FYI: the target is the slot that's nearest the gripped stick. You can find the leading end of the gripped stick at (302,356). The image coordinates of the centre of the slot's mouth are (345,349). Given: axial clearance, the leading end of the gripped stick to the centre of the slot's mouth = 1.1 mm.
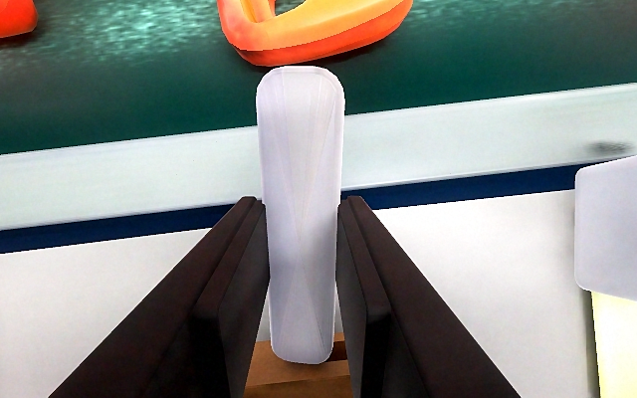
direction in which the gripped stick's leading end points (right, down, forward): [-0.01, 0.94, 0.34]
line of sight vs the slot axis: 51°
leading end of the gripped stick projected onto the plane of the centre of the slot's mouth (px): (302,359)
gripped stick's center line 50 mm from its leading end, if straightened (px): (282,211)

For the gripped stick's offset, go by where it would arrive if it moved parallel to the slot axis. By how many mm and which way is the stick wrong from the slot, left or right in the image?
15 mm left

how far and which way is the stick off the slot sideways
15 mm left

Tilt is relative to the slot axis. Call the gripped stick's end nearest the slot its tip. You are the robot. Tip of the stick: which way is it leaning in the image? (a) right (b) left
b

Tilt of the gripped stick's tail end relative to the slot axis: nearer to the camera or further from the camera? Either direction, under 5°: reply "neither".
nearer

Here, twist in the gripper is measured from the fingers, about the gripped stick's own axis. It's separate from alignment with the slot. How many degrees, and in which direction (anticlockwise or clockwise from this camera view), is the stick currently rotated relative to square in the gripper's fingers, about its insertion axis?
8°, clockwise

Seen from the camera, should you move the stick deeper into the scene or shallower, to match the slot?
Deeper

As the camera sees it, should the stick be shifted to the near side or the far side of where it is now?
the far side

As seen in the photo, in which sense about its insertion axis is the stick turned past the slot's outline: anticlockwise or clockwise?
clockwise

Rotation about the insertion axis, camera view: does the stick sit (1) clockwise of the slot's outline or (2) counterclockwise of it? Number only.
1

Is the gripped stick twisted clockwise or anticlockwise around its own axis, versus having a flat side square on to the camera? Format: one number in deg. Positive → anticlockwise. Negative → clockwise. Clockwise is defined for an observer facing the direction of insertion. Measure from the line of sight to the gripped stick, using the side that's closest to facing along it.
-10
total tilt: 13°
